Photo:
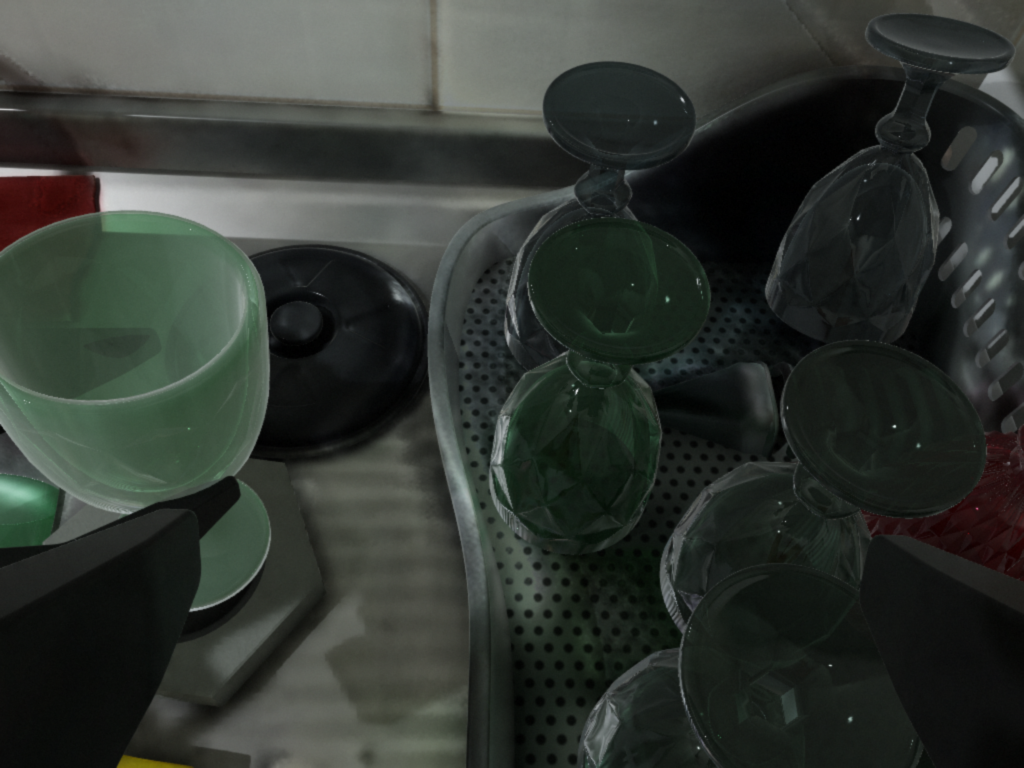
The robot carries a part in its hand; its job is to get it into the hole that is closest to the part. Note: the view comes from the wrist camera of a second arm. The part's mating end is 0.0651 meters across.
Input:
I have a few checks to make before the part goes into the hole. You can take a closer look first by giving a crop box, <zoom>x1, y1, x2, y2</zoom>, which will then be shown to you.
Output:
<zoom>0, 90, 570, 660</zoom>
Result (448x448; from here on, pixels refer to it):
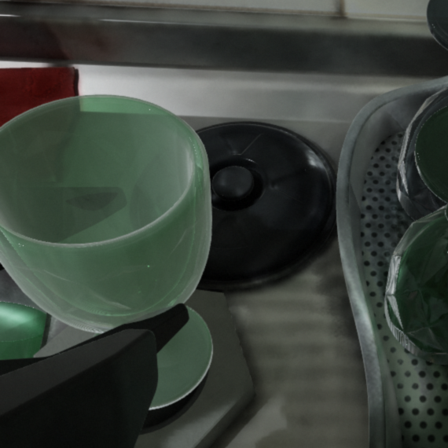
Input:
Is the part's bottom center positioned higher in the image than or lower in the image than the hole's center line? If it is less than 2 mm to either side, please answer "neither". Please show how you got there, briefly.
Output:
Bottom at [152, 354], hole at [142, 369]
Gap along the axis ≈ 13.7 mm
Pushed straight in, it lands at [158, 363]
Its miss has a component of 6.7 px toward the top of the picture
Scale that way ≈ 1.7 px/mm
Offset = 6.7 / 1.7 = 3.9 mm
Answer: higher
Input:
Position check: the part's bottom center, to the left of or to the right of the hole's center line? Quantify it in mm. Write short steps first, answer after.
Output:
Bottom at [152, 354], hole at [142, 369]
Gap along the axis ≈ 13.7 mm
Pushed straight in, it lands at [158, 363]
Its miss has a component of 14.5 px to the right
Scale that way ≈ 1.77 px/mm
Offset = 14.5 / 1.77 = 8.2 mm
Answer: right, 8.2 mm
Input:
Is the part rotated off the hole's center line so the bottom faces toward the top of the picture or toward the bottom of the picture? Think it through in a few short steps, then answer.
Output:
Bottom at [152, 354]
50 mm back along its center line: [136, 308]
If it were straight, that would be at [125, 314]
The difference has a component of 7.3 px toward the top of the picture
At about 1.88 px/mm, that's 7.3 / 1.88 = 3.9 mm
Its top leans asin(3.9 / 50) = 4° that way, so its bottom points toward the bottom of the picture
Answer: down
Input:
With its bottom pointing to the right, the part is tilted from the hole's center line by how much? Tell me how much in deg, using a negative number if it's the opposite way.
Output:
-5
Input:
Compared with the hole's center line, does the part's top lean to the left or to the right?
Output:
right
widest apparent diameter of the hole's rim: 132 px
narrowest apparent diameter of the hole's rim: 106 px
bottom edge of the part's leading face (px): [138, 410]
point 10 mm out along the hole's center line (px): [137, 363]
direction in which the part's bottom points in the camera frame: [-0.15, 0.61, 0.78]
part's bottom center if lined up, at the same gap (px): [135, 360]
